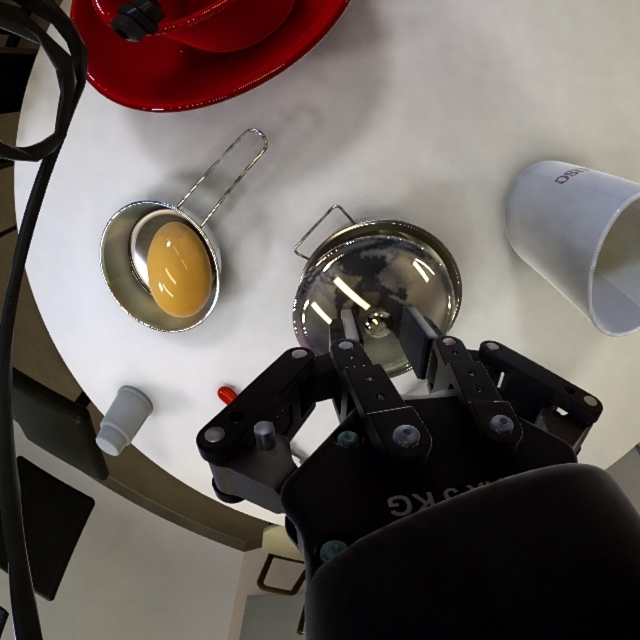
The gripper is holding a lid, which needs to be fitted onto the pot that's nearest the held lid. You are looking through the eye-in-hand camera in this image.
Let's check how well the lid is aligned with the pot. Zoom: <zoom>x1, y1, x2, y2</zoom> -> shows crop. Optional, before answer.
<zoom>250, 160, 540, 450</zoom>
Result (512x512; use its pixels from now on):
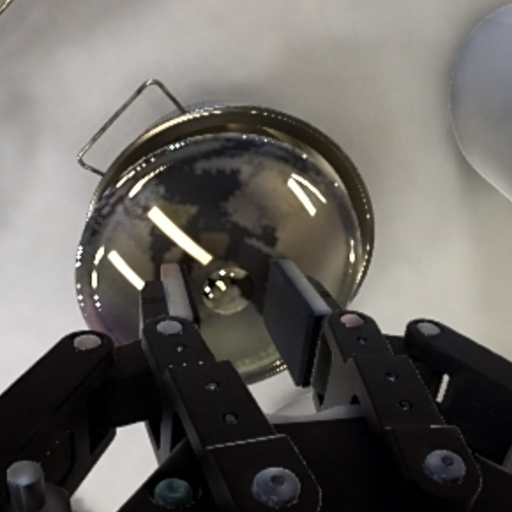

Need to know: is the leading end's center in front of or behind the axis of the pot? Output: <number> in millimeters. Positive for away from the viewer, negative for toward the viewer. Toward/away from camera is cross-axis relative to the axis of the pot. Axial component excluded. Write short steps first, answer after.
Leading end at x=223, y=276, pot at x=232, y=250
Gap along the axis ≈ 14.3 mm
Pushed straight on, it lands at x=219, y=254
Its miss has a component of 1.5 px away from the viewer
Scale that way ≈ 2.64 px/mm
Offset = 1.5 / 2.64 = 0.6 mm
Answer: +0.6

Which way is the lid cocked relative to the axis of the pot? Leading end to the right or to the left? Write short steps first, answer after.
Leading end at x=223, y=276
10 mm back along its center line: x=229, y=292
If it were straight, that would be at x=225, y=293
The difference has a component of 3.8 px to the right
At about 3.36 px/mm, that's 3.8 / 3.36 = 1.1 mm
Its back end leans asin(1.1 / 10) = 6° that way, so its leading end points to the left
Answer: Left
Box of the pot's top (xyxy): [84, 105, 374, 365]
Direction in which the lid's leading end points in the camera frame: [-0.04, -0.50, 0.87]
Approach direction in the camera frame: [0.07, -0.52, 0.85]
